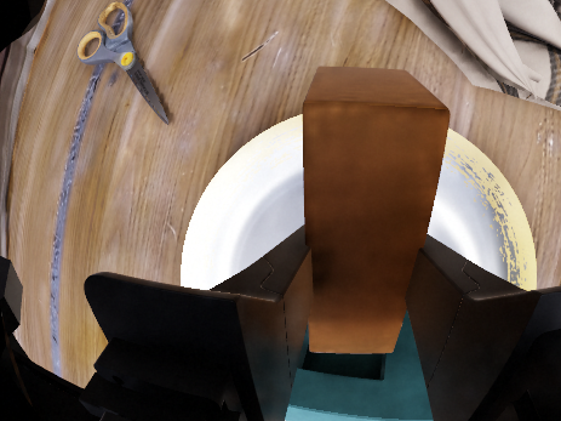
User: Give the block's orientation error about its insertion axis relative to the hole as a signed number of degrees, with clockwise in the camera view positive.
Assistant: -8°
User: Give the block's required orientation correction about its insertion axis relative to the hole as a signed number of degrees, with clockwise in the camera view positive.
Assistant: 8°
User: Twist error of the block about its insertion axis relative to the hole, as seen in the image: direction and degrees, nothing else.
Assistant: counterclockwise 8°
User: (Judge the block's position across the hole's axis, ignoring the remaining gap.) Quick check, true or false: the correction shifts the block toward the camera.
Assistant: True
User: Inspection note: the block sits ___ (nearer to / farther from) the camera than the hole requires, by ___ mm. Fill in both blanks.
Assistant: Farther from, 2 mm
